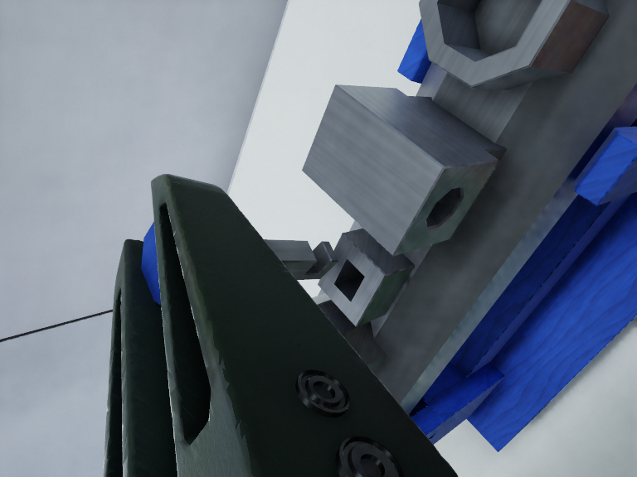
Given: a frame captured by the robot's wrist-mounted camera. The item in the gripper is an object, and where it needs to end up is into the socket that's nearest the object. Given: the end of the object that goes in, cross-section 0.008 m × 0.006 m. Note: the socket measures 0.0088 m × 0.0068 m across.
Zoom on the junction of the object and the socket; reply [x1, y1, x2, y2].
[230, 180, 390, 340]
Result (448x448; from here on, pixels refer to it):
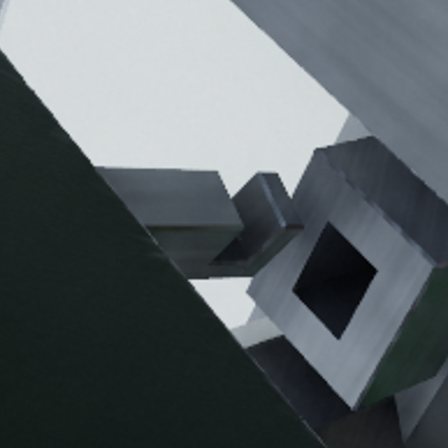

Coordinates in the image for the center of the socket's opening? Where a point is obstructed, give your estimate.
[333, 281]

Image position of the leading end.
[266, 224]

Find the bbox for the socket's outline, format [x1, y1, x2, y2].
[291, 219, 378, 341]

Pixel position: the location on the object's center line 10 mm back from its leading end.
[177, 225]

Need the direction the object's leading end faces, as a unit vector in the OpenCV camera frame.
[0.73, 0.03, 0.68]

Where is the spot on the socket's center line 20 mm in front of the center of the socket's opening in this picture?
[161, 337]

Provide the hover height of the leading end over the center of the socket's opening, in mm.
5.0 mm

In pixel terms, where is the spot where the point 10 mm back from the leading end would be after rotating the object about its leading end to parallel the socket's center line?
[179, 248]

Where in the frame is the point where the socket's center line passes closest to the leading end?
[293, 294]

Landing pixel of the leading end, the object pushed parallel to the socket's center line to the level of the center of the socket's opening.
[306, 213]

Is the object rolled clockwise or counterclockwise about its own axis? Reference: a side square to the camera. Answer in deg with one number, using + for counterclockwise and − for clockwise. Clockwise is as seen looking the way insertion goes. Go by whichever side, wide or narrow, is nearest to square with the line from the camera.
34

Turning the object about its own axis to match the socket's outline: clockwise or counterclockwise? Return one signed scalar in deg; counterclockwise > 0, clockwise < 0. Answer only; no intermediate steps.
15

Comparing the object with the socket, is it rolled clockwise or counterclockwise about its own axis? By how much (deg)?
Clockwise, 15°

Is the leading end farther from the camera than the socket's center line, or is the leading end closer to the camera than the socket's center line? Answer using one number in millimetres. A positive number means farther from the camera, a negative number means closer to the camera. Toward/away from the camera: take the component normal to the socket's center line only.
0.8

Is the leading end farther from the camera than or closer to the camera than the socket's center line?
Farther

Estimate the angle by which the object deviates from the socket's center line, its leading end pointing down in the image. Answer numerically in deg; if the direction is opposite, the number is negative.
11

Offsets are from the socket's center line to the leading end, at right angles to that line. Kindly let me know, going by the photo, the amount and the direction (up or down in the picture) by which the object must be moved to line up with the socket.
Down, 6.4 mm

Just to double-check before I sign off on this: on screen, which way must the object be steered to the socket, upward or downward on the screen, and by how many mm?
Downward, 6.4 mm
